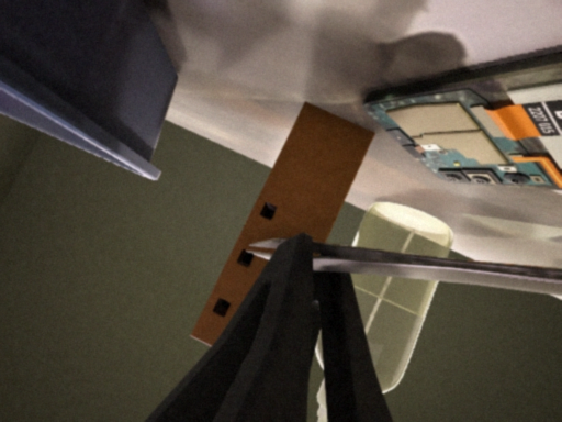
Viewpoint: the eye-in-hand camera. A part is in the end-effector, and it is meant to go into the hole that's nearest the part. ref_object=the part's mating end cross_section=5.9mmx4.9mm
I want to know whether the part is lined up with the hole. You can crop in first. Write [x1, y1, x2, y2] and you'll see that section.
[180, 190, 290, 300]
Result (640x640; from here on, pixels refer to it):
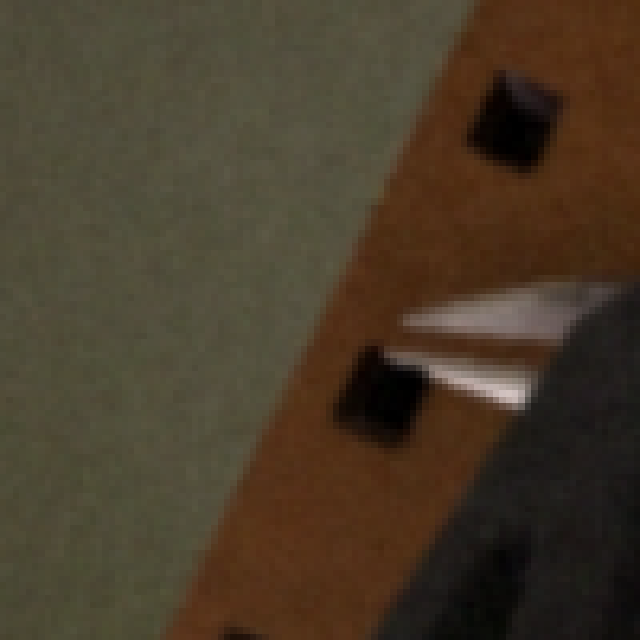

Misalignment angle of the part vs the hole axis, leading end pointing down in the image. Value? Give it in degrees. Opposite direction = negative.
-3

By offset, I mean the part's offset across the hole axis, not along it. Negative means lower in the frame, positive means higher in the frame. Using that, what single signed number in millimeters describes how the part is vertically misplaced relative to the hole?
+5 mm

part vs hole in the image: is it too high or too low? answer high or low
high

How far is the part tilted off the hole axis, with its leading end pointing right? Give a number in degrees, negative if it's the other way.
-23

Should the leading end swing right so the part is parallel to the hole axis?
yes
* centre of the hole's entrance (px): [381, 397]
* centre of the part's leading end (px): [393, 338]
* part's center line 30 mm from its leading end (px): [527, 352]
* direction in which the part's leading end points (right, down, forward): [-0.38, 0.07, 0.92]

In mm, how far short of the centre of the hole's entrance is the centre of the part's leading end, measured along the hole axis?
Hard to tell from nearly end-on: about 0 to 13 mm. A look from the side would settle it.
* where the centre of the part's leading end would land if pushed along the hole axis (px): [394, 338]
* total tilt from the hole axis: 23°
